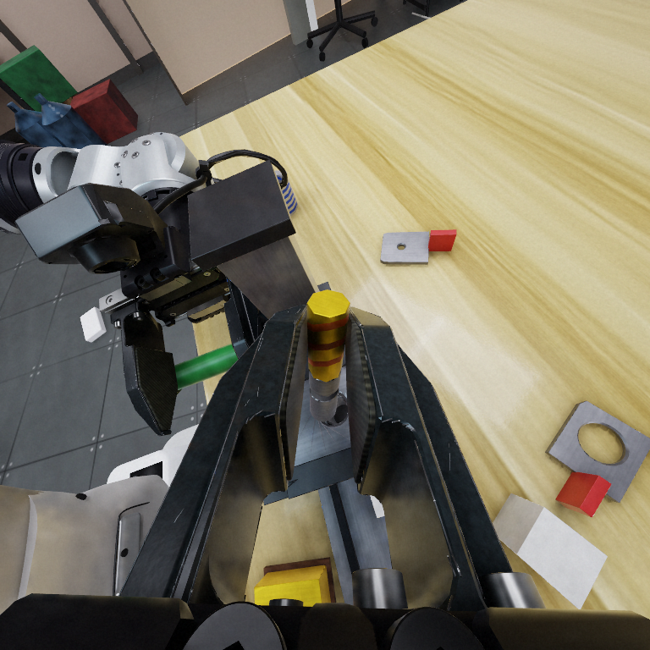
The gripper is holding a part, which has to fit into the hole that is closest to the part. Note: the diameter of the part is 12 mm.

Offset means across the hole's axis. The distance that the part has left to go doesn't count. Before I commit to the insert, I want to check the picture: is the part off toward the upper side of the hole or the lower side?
It's off toward the lower side in the picture.
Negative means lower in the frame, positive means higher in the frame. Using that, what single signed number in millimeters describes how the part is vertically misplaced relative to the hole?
-2.0 mm
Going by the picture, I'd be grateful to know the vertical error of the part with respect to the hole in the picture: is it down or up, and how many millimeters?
Down, 2.0 mm
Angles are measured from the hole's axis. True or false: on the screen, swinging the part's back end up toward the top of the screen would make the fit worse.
True
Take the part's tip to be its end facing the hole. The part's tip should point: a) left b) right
b
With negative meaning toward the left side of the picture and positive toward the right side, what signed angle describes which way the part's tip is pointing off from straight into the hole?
-14°
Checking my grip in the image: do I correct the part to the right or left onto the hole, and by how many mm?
Right, 3.0 mm
